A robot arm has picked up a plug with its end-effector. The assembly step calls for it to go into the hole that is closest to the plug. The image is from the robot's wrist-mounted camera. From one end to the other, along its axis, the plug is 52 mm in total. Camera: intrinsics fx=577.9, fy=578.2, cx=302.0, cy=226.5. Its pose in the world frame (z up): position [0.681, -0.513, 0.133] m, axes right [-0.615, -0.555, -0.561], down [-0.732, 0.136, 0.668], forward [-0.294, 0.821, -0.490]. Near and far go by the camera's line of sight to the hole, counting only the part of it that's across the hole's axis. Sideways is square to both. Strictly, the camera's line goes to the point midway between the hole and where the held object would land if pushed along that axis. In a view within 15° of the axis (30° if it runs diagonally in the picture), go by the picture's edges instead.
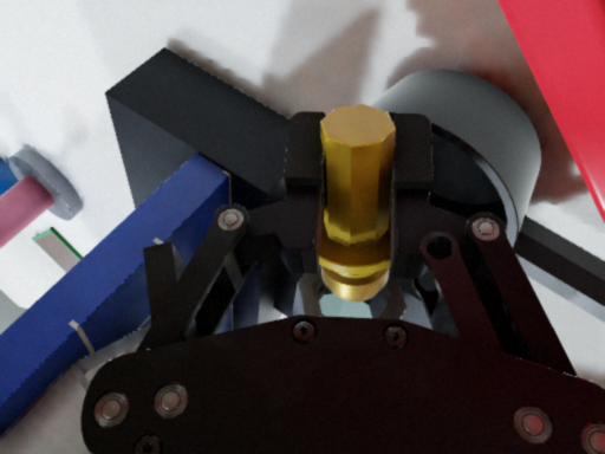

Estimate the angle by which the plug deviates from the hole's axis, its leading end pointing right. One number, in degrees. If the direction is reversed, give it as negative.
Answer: 12.4
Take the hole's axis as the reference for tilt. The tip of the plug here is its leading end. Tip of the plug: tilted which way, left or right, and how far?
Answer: 12.4° to the right
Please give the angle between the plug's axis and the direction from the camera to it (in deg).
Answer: 40.0°
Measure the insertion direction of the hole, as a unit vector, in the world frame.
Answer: [-0.58, 0.81, 0.00]
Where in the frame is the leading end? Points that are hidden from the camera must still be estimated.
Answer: (354, 281)
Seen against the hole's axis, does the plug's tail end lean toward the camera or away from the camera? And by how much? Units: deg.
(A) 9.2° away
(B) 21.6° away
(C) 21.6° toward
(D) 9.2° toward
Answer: A
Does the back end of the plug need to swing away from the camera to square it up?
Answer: No
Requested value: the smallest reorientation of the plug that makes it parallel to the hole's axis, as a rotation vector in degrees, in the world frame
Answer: [-5, -3, -14]
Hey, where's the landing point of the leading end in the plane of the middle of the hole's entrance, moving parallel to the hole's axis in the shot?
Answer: (352, 287)
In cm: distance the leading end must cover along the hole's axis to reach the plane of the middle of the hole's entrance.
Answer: 0.36 cm
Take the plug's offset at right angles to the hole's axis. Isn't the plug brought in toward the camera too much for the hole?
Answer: No
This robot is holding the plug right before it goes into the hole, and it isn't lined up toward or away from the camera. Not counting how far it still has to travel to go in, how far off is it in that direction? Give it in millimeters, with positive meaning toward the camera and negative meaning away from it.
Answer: -1.9 mm
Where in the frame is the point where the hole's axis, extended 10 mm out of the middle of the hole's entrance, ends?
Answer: (359, 277)
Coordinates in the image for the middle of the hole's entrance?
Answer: (352, 294)
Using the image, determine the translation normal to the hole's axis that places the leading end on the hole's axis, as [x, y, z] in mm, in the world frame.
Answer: [-0.9, -0.7, 1.7]
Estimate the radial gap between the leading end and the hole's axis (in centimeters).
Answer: 0.21 cm
